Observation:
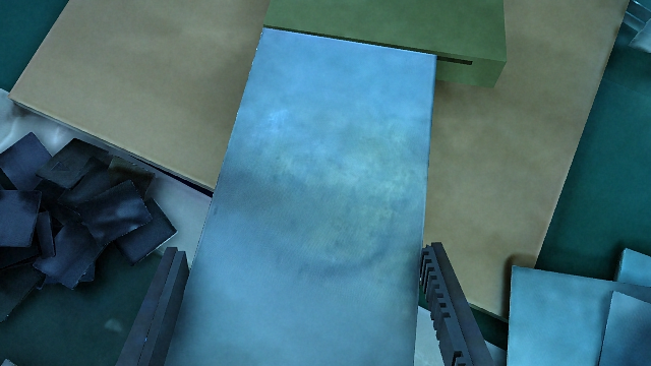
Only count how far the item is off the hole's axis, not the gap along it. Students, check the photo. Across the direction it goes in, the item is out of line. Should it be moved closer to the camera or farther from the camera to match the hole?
Farther

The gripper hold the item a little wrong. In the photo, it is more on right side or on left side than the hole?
Left side

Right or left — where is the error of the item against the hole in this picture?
Left

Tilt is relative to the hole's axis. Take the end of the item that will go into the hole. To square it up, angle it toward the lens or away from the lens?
Away from the lens

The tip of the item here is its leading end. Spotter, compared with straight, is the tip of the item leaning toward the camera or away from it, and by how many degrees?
Toward the camera, 4°
